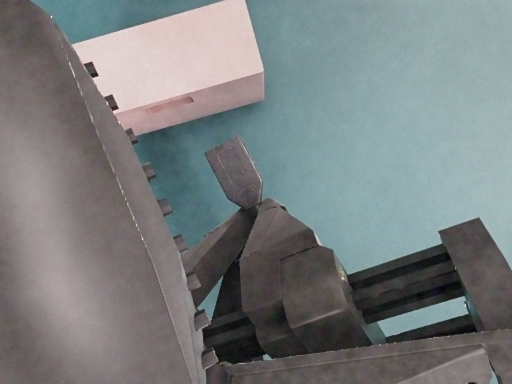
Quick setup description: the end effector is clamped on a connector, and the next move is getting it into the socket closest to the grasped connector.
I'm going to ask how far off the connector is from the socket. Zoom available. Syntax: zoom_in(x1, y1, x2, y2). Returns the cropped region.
zoom_in(100, 50, 330, 280)
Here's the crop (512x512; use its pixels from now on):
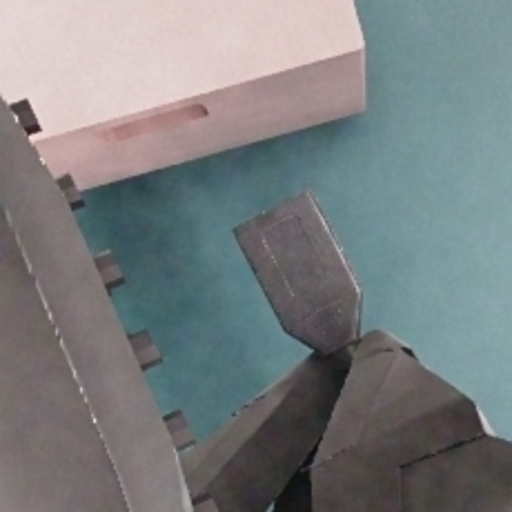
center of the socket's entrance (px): (152, 124)
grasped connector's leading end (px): (271, 209)
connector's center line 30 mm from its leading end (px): (341, 343)
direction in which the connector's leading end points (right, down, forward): [-0.46, -0.89, -0.04]
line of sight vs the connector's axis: 84.9°
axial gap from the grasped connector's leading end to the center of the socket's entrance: 22.5 mm
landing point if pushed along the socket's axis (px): (241, 98)
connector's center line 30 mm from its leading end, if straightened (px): (312, 355)
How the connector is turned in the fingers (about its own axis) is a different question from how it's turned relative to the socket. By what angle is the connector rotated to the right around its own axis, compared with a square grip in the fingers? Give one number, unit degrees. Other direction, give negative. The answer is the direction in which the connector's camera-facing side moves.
+15.4
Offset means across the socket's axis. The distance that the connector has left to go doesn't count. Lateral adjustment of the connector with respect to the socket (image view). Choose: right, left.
Left
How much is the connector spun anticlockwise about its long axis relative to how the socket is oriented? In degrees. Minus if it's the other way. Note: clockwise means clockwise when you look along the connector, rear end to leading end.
-1.1
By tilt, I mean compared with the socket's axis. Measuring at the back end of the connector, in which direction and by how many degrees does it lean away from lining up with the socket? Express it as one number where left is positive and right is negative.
-11.9°
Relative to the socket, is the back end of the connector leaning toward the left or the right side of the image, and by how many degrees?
Toward the right side, 11.9 degrees
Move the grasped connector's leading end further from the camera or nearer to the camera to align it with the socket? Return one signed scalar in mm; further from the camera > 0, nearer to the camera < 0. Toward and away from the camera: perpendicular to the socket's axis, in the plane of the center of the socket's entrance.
+2.7
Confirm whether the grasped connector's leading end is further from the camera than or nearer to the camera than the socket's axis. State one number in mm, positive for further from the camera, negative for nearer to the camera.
-2.7
